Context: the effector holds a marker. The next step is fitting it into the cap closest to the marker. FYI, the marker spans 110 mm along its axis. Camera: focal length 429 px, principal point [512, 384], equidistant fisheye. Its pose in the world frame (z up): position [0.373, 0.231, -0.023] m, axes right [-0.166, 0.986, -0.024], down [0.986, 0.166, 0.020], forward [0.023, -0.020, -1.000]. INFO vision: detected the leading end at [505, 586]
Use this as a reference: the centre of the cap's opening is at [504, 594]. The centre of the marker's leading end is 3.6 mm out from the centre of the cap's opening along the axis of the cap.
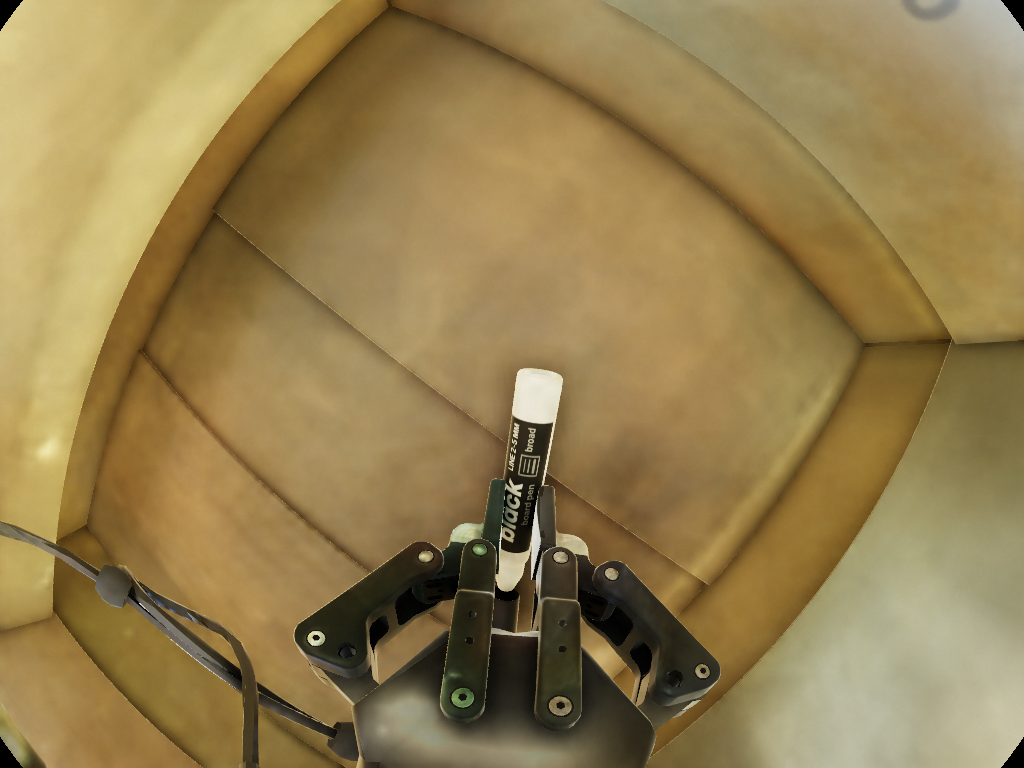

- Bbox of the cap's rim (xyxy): [490, 587, 518, 601]
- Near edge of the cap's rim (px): [503, 600]
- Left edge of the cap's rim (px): [490, 591]
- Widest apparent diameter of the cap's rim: 29 px
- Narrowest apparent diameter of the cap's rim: 14 px
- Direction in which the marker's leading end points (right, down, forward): [-0.13, 0.96, 0.25]
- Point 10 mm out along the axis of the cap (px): [507, 577]
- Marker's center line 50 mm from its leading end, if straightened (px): [521, 493]
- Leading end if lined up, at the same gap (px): [505, 587]
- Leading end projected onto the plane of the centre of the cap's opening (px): [504, 592]

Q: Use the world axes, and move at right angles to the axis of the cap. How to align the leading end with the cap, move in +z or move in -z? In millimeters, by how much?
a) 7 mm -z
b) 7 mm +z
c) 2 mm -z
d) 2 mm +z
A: d

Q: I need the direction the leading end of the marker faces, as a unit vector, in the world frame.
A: [0.97, 0.02, -0.23]

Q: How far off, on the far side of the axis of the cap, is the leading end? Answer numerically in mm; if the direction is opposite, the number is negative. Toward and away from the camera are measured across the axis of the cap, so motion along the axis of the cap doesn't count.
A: 2

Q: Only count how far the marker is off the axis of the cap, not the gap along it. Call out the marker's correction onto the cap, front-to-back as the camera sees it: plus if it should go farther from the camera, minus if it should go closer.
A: -2 mm

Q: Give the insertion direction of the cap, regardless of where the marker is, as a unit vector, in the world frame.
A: [1.00, 0.02, 0.01]

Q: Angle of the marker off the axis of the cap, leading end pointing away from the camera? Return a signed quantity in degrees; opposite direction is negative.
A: 14

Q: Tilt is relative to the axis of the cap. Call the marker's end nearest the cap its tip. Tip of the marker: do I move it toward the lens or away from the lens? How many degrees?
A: Toward the lens, 14°

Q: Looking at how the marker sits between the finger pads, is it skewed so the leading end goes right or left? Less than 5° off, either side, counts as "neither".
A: neither
